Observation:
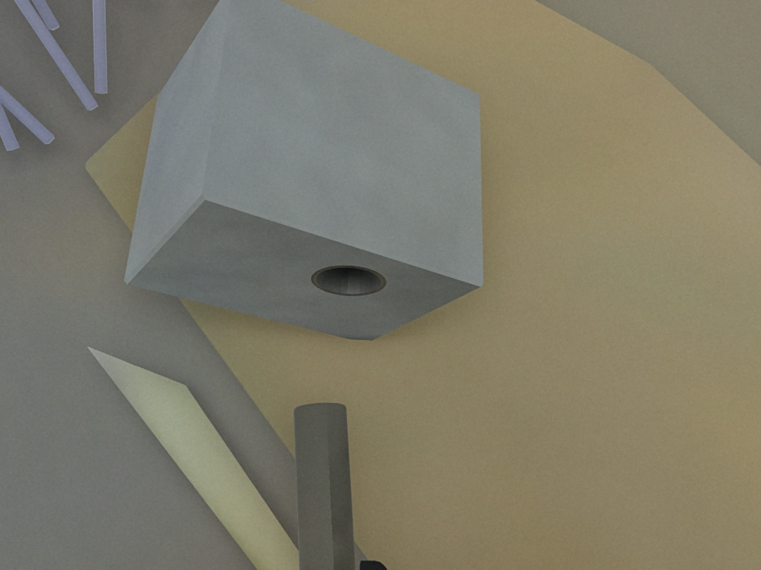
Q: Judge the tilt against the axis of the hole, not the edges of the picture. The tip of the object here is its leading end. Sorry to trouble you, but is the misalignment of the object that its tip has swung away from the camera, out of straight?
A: No
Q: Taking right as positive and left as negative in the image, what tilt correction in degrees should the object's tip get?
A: 6°
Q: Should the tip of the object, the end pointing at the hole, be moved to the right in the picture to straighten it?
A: Yes
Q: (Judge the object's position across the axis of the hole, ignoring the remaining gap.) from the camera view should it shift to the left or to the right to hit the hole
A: to the right
